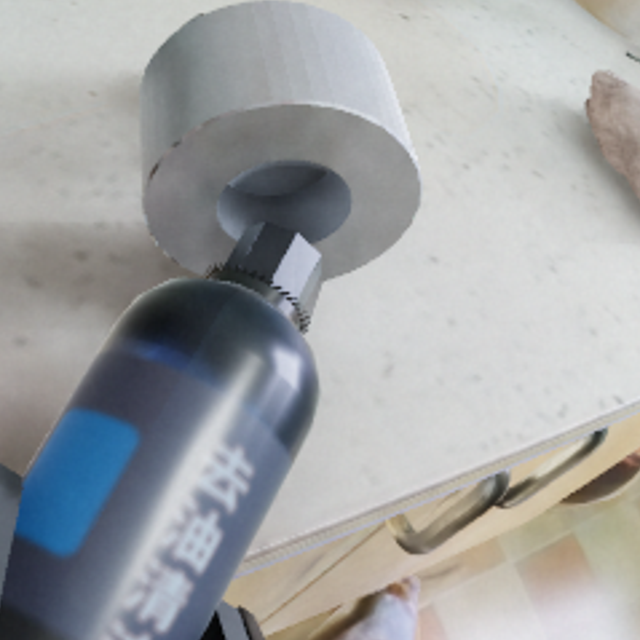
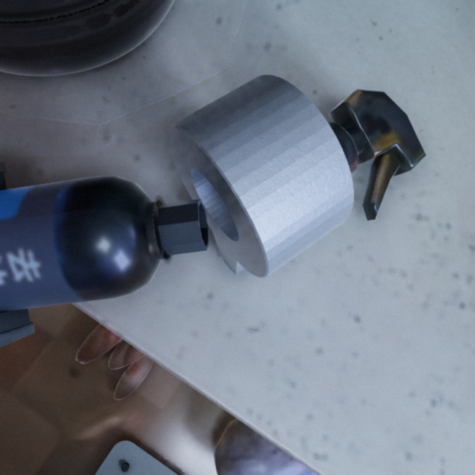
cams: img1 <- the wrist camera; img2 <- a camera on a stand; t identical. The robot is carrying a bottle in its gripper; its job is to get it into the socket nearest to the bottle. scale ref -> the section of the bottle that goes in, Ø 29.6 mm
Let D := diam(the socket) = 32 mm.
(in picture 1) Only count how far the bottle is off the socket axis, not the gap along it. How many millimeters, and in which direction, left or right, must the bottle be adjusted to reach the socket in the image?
1.9 mm, right
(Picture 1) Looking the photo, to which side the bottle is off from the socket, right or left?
Left
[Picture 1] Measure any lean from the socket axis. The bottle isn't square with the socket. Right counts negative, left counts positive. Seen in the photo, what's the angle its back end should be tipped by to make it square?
-32°
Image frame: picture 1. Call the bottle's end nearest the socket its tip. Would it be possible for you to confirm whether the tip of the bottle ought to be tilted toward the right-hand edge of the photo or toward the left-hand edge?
It ought to be tilted toward the left-hand edge.
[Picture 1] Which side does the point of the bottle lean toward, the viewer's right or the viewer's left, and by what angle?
The viewer's right, 32°
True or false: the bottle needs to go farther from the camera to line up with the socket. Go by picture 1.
False
